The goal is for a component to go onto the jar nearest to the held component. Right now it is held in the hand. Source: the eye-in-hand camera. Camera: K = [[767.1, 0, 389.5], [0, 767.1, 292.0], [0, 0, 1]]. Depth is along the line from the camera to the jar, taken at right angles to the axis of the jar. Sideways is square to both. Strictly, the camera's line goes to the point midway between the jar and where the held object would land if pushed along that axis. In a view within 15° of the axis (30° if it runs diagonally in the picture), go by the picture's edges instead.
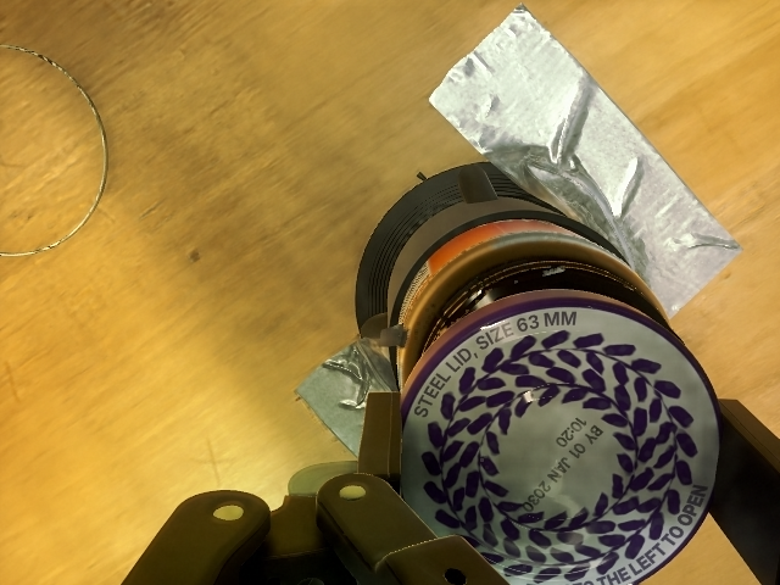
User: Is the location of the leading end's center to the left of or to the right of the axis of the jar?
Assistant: Left
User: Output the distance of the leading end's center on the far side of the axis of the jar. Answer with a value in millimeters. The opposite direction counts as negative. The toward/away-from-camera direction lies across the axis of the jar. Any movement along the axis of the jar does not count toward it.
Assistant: 3
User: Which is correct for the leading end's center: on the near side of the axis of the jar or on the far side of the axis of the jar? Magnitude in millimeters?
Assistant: 3 mm to the far side
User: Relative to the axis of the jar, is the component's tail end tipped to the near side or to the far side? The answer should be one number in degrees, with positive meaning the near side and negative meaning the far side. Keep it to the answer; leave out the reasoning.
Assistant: -4
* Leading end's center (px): [548, 440]
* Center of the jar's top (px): [558, 408]
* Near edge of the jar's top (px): [493, 290]
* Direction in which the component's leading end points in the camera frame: [-0.01, -0.23, 0.97]
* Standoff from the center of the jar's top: 6 mm
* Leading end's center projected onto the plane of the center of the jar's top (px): [543, 430]
